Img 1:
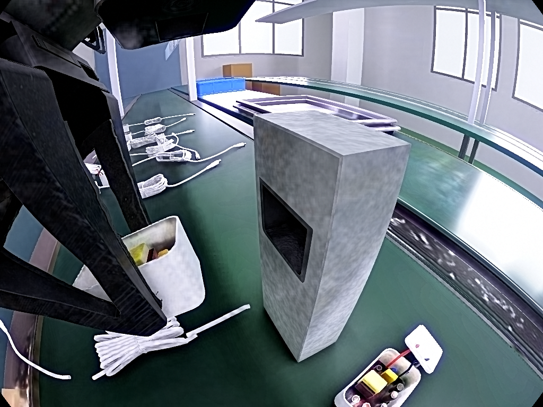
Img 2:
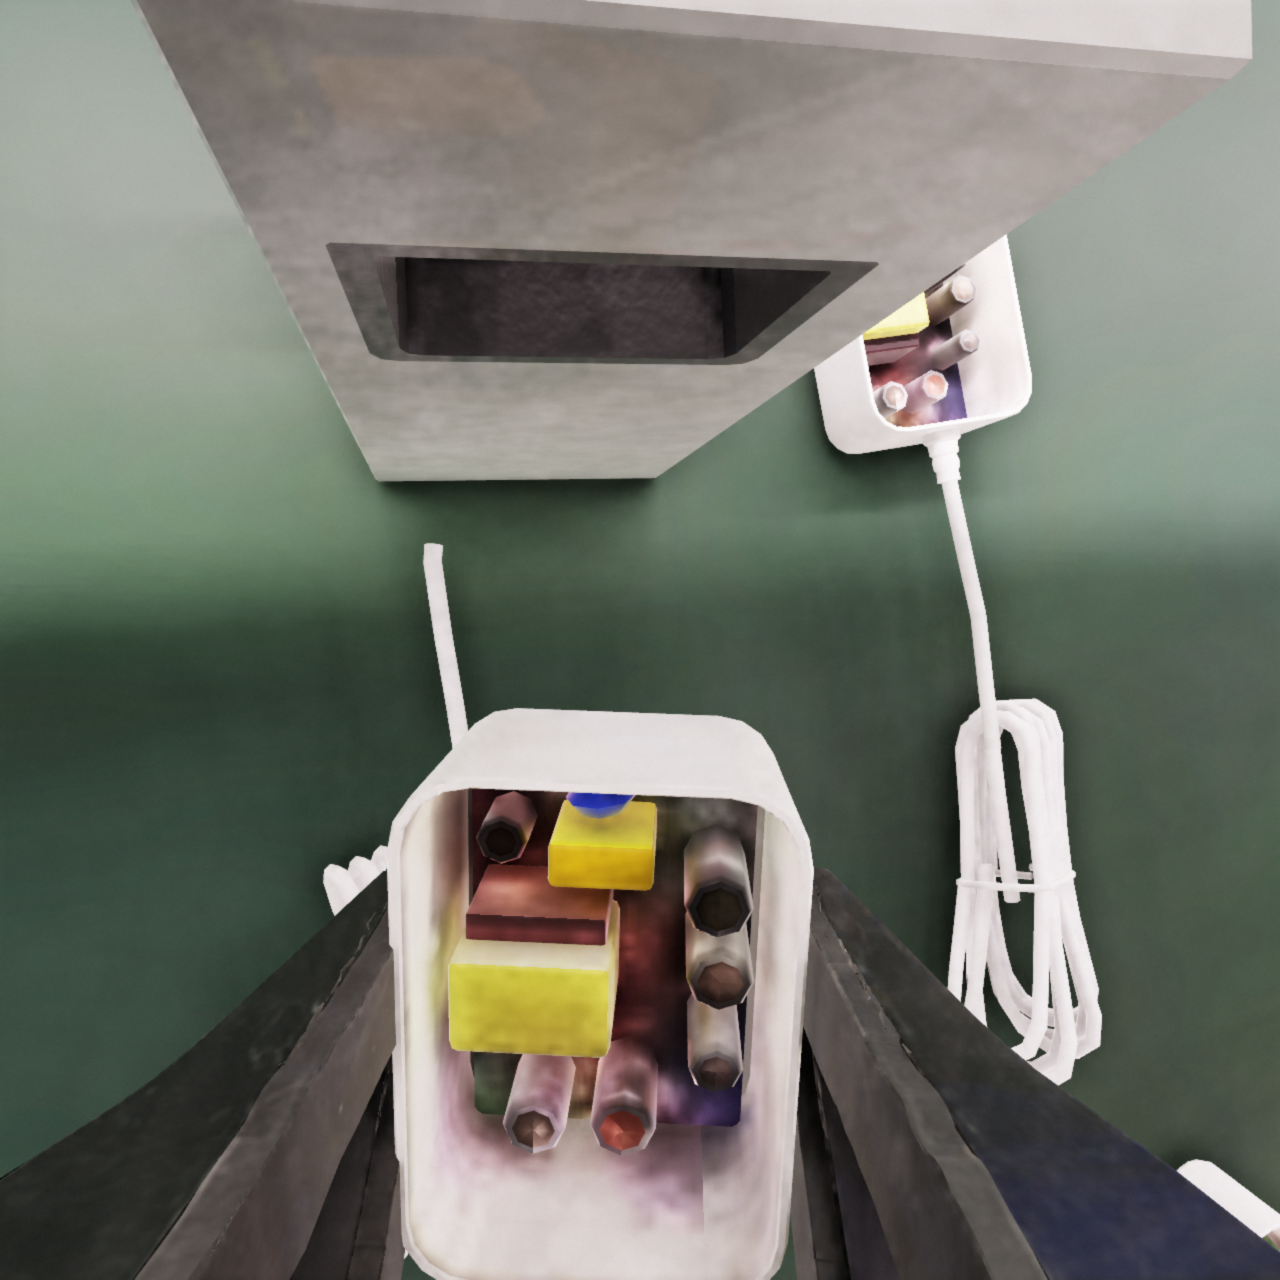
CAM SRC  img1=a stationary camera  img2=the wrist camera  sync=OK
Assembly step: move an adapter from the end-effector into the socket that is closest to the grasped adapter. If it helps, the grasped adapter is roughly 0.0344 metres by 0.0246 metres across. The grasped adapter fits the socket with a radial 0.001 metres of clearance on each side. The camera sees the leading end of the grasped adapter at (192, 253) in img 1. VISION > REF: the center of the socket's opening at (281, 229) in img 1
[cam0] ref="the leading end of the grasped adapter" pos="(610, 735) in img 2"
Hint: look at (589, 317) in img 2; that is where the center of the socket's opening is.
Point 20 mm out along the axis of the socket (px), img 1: (237, 243)
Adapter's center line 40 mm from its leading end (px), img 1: (110, 288)
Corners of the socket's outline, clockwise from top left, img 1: (262, 184), (307, 229), (301, 278), (264, 229)
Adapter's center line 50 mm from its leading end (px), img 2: (600, 1208)
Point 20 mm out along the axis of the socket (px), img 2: (598, 535)
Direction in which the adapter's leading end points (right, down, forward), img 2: [0.03, -0.98, -0.20]
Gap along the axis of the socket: 38.3 mm
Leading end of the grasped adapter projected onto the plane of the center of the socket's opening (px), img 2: (593, 310)
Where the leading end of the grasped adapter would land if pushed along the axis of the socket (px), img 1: (281, 226)
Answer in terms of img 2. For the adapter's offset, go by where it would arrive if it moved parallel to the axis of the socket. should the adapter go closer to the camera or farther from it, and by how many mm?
farther from the camera, 1.9 mm
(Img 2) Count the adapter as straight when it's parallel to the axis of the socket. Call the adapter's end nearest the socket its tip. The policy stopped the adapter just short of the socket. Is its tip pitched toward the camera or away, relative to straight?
Its tip is pitched toward the camera.
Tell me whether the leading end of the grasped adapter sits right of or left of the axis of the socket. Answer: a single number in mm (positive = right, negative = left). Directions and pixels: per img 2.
0.4
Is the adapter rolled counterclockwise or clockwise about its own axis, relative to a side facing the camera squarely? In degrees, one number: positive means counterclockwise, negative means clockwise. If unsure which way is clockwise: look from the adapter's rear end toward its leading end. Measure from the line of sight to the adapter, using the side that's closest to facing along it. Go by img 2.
4
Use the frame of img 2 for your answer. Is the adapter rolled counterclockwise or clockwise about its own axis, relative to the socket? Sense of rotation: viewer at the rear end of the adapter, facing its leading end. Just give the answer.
Counterclockwise
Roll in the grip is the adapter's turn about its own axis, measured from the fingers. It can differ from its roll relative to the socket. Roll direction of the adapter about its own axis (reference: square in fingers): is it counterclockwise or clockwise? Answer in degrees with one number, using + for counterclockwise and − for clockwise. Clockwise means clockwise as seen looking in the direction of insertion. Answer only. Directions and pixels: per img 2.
3
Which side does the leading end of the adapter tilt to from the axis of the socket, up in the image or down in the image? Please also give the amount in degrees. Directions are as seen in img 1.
Up, 6°
